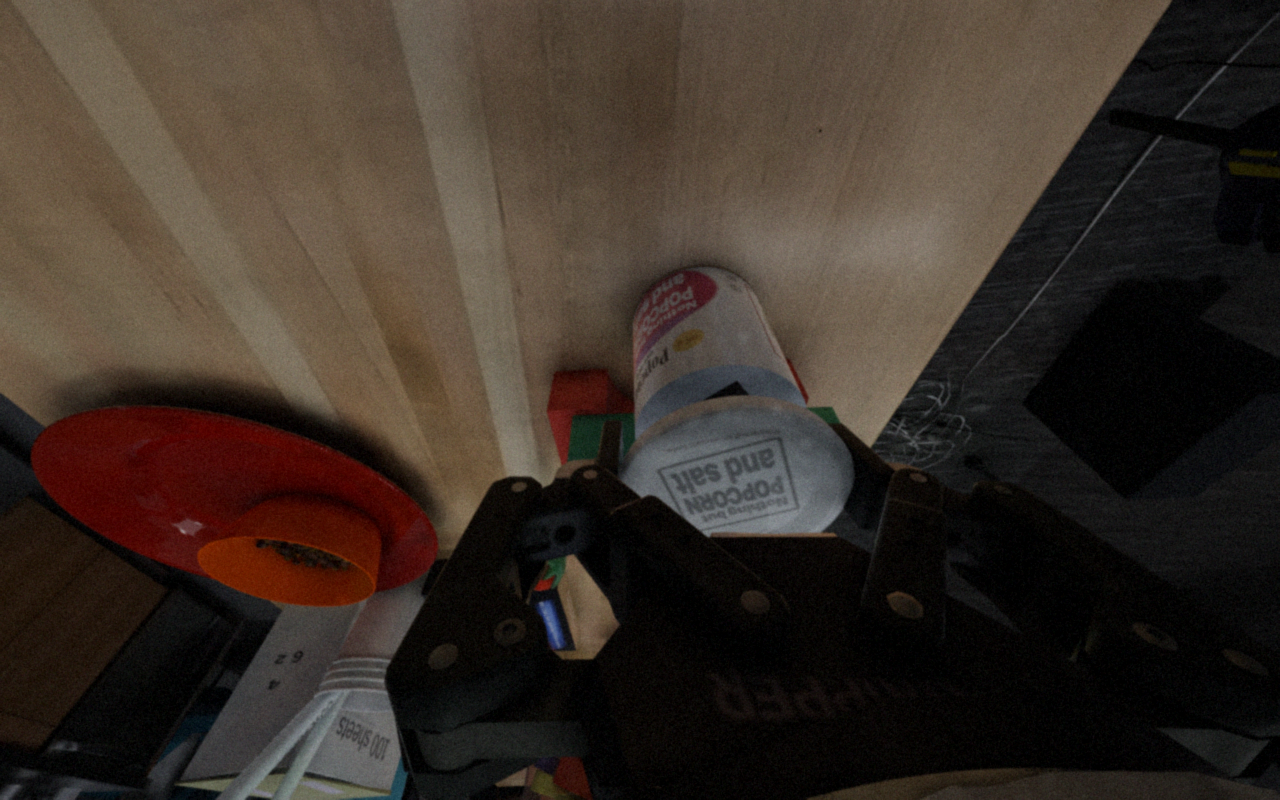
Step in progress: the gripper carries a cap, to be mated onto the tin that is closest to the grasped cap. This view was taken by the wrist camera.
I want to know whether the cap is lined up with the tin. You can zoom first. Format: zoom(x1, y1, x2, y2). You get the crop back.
zoom(480, 180, 860, 560)
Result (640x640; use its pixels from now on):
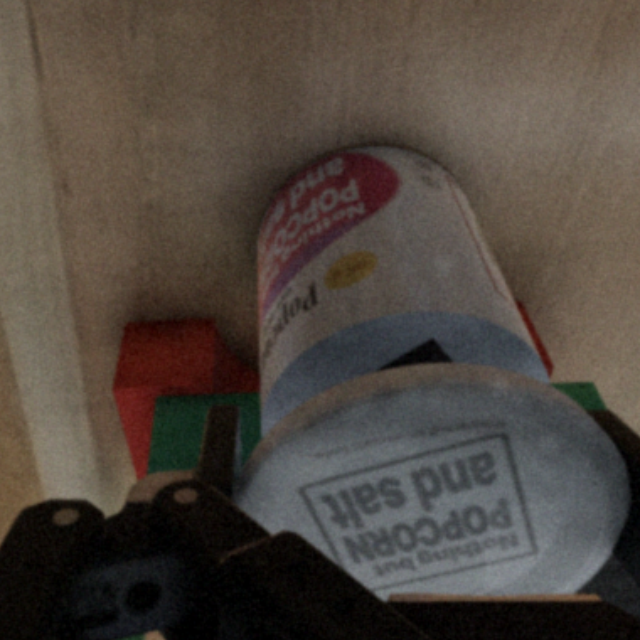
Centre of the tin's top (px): (404, 424)
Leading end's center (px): (419, 511)
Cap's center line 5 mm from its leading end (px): (423, 530)
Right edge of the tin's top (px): (552, 393)
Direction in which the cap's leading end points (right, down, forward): [0.00, -0.60, 0.80]
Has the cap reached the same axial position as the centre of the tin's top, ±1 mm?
No
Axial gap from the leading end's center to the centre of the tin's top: 35.8 mm
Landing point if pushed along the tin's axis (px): (392, 391)
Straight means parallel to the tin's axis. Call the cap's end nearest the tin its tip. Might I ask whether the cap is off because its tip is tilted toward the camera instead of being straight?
No
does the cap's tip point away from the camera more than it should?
yes
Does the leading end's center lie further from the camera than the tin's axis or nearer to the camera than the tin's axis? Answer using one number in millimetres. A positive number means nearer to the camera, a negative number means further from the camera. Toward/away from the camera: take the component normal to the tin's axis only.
12.9
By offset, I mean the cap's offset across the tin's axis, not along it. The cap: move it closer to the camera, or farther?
Farther
